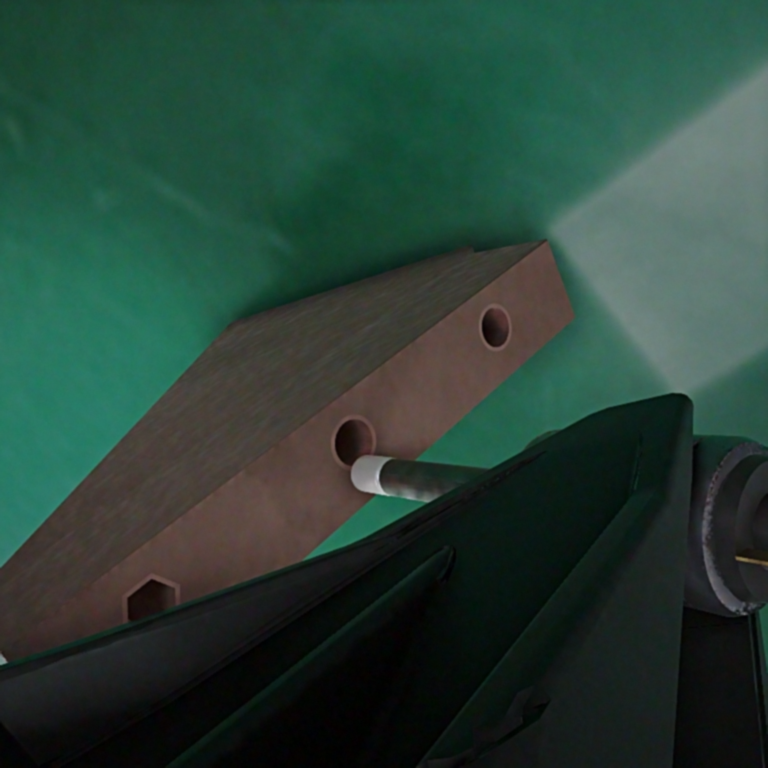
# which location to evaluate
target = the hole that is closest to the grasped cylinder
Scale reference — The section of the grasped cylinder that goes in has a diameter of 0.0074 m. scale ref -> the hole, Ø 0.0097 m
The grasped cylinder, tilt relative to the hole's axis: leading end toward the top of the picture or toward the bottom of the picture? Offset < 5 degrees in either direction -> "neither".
neither
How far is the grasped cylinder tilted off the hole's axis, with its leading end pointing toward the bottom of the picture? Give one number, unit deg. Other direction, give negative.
0
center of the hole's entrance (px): (354, 442)
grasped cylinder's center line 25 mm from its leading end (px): (443, 484)
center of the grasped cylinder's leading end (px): (364, 472)
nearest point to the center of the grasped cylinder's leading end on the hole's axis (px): (361, 443)
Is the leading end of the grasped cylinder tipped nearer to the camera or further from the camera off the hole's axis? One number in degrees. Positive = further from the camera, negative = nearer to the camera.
+4
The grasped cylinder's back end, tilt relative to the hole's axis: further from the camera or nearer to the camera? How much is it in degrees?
4 degrees nearer
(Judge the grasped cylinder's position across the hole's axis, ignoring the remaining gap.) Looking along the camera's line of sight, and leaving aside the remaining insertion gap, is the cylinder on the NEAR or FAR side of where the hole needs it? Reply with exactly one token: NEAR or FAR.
FAR
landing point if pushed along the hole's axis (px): (356, 471)
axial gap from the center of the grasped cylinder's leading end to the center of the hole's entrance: 2.6 mm
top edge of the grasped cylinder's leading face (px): (366, 454)
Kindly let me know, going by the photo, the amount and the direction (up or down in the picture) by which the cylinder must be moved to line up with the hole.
Up, 5.9 mm
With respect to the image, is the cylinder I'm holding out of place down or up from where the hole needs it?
down
